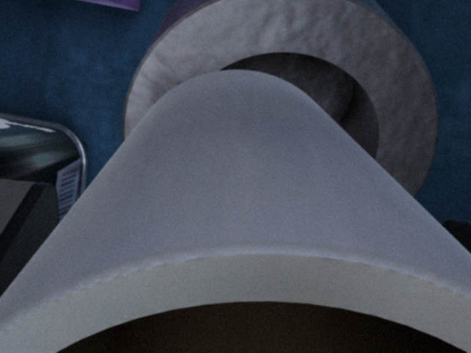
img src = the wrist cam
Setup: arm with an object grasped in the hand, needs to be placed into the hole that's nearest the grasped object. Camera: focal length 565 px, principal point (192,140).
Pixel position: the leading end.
(232,170)
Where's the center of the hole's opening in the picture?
(276,144)
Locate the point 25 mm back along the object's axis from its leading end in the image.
(234,208)
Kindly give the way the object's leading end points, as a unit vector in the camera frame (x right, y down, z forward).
[0.06, -0.22, 0.97]
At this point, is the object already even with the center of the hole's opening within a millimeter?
No
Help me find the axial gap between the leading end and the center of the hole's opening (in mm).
19.0
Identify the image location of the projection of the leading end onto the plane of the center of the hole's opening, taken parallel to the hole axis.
(234,133)
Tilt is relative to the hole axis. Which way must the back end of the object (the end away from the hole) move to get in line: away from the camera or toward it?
Away from the camera
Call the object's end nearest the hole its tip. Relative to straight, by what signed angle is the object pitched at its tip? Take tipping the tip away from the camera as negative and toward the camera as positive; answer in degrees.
-14°
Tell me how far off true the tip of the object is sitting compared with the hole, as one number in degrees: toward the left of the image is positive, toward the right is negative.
3°
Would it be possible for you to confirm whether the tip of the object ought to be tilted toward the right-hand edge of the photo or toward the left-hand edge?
It ought to be tilted toward the right-hand edge.
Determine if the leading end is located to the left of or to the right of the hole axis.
Left
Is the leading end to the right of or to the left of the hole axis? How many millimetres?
10.5 mm left
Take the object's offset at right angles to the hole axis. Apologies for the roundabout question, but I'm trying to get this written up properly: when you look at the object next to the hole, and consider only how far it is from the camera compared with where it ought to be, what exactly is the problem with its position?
It's too close to the camera
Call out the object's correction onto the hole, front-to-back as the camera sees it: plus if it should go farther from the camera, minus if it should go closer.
+3.1 mm
